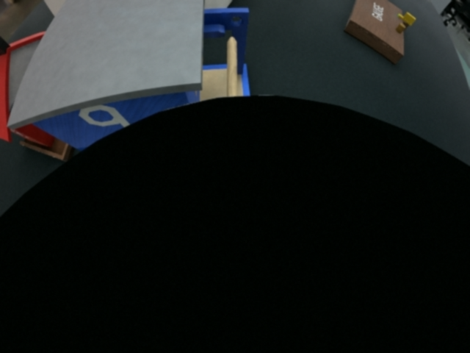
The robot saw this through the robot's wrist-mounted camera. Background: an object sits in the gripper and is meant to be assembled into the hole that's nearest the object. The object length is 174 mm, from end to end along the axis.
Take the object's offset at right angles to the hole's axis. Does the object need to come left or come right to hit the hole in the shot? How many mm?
Right, 5.6 mm
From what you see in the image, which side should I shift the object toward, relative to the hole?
The right
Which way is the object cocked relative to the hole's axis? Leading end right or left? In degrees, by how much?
right, 4°
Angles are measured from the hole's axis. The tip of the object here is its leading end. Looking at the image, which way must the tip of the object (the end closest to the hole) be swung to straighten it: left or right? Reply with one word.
left
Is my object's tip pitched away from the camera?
No.
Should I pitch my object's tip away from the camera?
Yes.
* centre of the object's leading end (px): [231, 37]
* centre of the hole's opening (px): [236, 21]
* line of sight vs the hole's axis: 38°
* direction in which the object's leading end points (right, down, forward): [0.00, -1.00, 0.00]
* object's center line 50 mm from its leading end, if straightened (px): [235, 81]
